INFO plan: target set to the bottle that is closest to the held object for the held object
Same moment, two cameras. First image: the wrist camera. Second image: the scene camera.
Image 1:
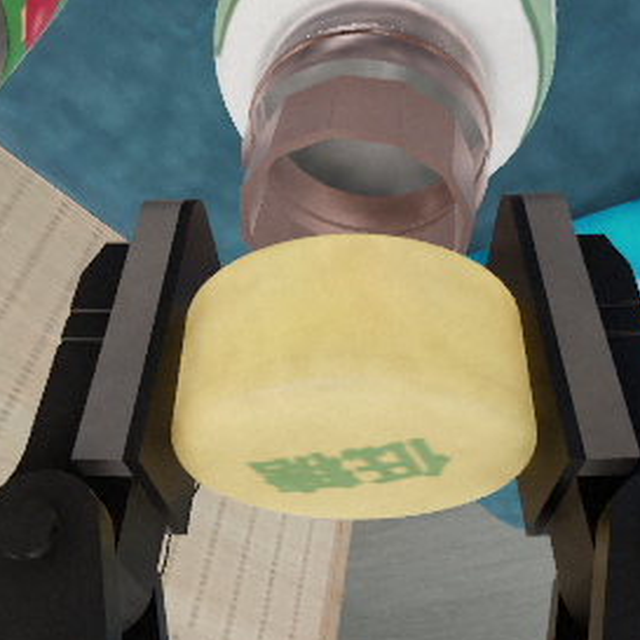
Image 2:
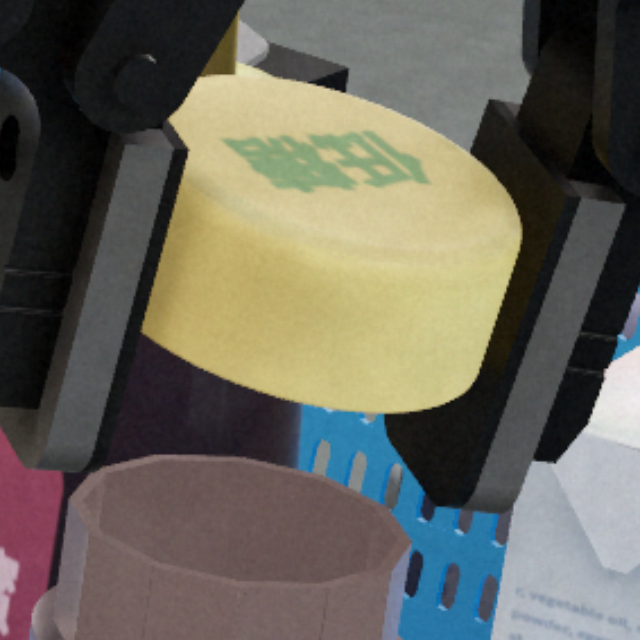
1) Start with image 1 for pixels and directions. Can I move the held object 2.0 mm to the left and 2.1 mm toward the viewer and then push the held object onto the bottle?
No. That move goes the wrong way. Swing the held object's rear end 7° to the left and 7° toward the viewer, pivoting on its leading end. Move the held object 2.0 mm to the left and 2.1 mm away from the viewer. Then push it straight on.
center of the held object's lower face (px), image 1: [352, 338]
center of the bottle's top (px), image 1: [353, 230]
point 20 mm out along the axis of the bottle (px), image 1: [336, 334]
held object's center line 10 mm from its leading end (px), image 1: [352, 411]
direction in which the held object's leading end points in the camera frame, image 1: [0.01, -0.83, 0.55]
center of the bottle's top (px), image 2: [240, 520]
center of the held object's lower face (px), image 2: [284, 310]
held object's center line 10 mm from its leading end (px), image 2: [313, 223]
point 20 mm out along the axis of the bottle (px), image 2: [267, 335]
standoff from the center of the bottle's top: 21.9 mm
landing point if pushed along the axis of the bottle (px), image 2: [255, 512]
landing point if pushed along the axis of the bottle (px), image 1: [368, 221]
